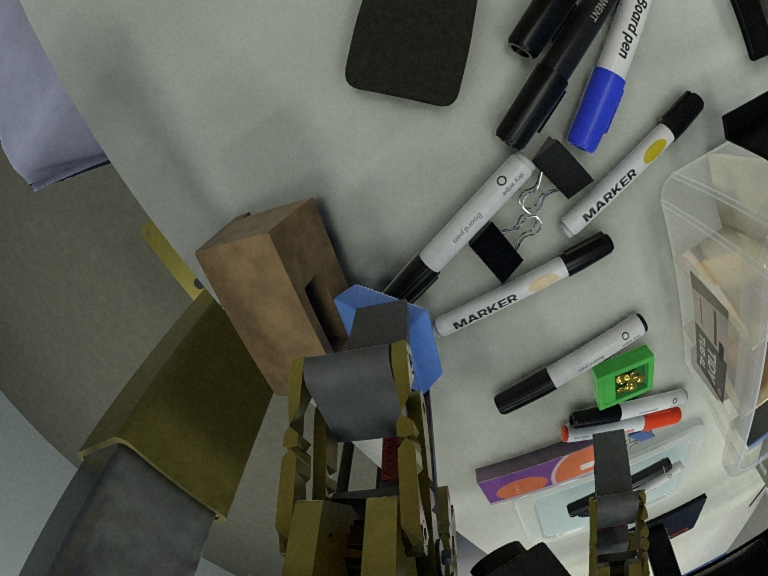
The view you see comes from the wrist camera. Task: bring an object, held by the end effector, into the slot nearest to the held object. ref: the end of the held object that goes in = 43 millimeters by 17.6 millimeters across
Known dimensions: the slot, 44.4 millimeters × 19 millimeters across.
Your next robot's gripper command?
Tilt the object's rear end 19.5 deg toward the top of the picture and 23.6 deg away from the viewer, pivoting on its leading end. Move the object 5 mm toward the top of the picture and 18 mm toward the viewer. Then guide it straight in.

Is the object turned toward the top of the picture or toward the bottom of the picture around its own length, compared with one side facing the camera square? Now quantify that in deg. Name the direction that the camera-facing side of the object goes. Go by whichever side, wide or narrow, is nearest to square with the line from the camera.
35.0 deg up
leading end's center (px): (355, 321)
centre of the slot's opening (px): (328, 314)
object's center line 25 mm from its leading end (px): (385, 335)
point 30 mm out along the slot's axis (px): (379, 309)
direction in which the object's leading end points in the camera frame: [-0.66, -0.23, 0.71]
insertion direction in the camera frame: [-0.91, 0.11, 0.40]
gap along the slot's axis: 7 mm
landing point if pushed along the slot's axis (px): (345, 322)
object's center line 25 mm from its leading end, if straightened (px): (396, 318)
